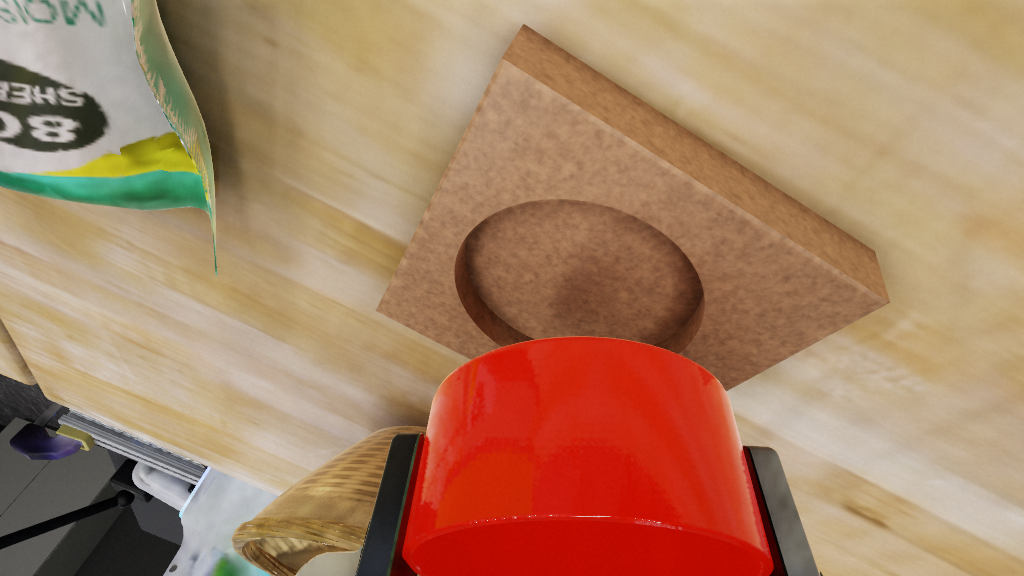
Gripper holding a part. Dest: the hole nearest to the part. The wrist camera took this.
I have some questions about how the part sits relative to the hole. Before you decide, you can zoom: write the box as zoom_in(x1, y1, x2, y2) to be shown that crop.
zoom_in(410, 46, 940, 576)
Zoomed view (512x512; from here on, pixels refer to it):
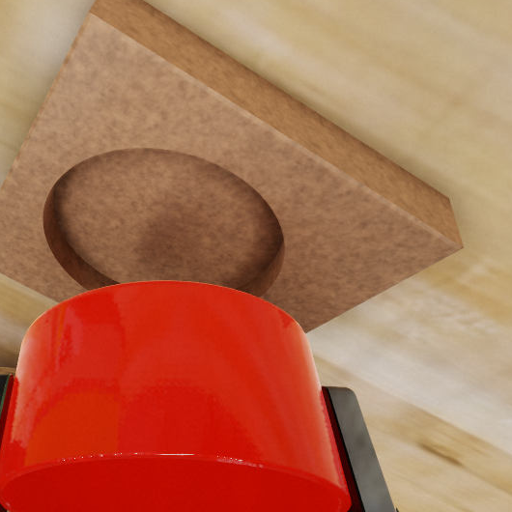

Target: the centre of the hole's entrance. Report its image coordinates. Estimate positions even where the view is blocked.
(157, 247)

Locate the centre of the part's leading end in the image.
(161, 356)

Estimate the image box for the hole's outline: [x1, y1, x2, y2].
[43, 148, 284, 319]

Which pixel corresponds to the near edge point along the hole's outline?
(176, 151)

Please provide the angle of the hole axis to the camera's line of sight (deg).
48°

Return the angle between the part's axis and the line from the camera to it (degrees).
63°

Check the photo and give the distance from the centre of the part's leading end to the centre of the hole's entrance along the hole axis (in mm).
37.6 mm

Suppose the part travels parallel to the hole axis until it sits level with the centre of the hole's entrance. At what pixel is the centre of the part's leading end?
(182, 249)

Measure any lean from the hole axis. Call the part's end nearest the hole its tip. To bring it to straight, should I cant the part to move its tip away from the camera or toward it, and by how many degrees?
Tip away from the camera, 3°

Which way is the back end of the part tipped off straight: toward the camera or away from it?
The back end is tipped away from the camera.

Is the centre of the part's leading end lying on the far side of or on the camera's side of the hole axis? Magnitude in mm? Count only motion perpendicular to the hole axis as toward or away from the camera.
Camera's side, 1.6 mm

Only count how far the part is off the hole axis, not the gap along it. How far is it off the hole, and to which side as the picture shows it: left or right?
7.7 mm to the right

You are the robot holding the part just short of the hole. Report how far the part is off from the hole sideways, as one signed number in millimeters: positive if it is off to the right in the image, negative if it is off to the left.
+7.7 mm

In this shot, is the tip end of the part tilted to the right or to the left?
It's tilted to the left.
